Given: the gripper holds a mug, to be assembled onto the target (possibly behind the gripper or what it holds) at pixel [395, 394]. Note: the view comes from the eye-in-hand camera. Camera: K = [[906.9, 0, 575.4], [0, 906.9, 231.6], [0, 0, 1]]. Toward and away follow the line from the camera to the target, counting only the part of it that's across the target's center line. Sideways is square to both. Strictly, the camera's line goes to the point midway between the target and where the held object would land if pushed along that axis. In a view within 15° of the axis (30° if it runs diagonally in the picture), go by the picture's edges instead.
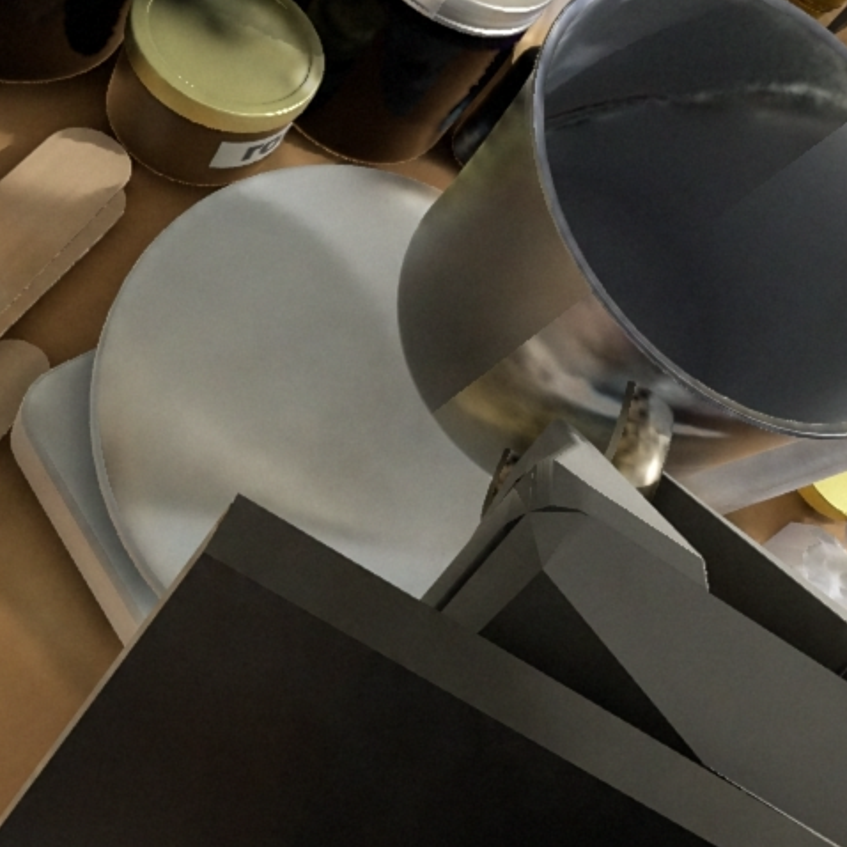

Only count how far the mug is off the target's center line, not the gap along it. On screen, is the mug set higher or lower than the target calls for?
lower

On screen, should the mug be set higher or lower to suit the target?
higher

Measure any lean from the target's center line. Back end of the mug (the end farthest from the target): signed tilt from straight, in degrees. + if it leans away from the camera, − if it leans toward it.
-7°

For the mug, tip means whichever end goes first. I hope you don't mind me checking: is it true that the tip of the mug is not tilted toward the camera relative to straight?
Yes

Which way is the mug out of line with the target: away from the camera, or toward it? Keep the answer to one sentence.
It is out of line away from the camera.

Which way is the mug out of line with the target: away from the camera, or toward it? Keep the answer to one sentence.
It is out of line away from the camera.

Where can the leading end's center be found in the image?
[561, 329]

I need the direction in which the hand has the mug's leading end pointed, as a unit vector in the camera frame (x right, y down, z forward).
[-0.47, 0.42, 0.78]

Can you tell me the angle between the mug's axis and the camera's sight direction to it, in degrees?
34°

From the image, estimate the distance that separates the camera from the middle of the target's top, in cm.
27.2 cm

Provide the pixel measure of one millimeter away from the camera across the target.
3.1

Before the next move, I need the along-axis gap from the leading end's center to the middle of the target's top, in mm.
54 mm

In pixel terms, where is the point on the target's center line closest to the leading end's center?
[487, 321]

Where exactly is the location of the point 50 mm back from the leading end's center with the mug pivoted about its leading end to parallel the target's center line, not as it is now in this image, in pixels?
[683, 244]

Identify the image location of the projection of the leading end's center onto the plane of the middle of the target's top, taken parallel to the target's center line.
[463, 397]
